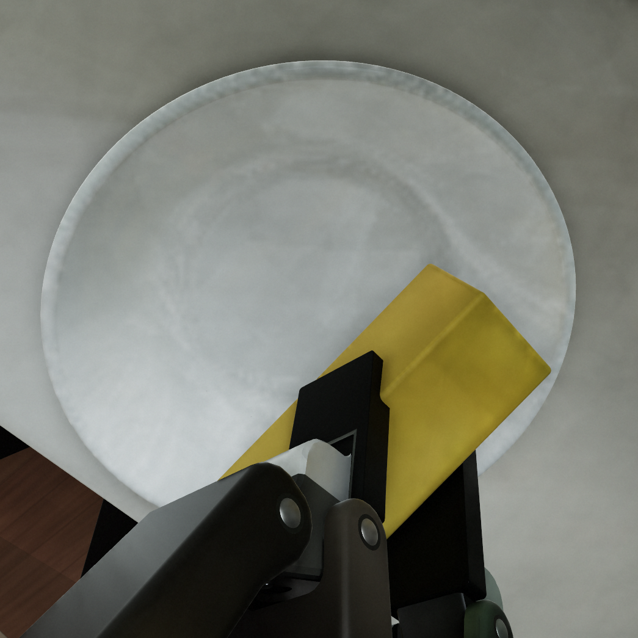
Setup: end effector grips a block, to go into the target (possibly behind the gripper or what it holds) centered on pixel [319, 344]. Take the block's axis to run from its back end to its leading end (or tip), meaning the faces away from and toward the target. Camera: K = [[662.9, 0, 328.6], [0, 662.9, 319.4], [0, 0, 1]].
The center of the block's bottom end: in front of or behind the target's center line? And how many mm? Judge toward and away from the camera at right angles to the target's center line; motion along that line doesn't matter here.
Behind, 14.8 mm
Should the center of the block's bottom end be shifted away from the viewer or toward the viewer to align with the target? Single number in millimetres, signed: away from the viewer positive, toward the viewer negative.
-14.8
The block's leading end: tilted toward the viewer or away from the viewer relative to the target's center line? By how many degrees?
Away, 6°
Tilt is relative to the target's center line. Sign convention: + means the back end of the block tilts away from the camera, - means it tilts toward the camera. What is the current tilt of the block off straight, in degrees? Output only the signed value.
-6
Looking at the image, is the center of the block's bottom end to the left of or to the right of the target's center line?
Right
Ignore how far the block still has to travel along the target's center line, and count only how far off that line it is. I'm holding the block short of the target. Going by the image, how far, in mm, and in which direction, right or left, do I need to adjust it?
3.4 mm, left
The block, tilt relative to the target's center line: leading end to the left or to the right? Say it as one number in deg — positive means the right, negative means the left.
-14
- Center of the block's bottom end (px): [345, 417]
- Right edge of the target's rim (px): [567, 302]
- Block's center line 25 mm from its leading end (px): [384, 470]
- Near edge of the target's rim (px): [274, 82]
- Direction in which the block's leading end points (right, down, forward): [-0.31, -0.33, 0.89]
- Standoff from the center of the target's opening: 12.5 mm
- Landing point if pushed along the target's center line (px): [340, 389]
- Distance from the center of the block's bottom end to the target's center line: 15.2 mm
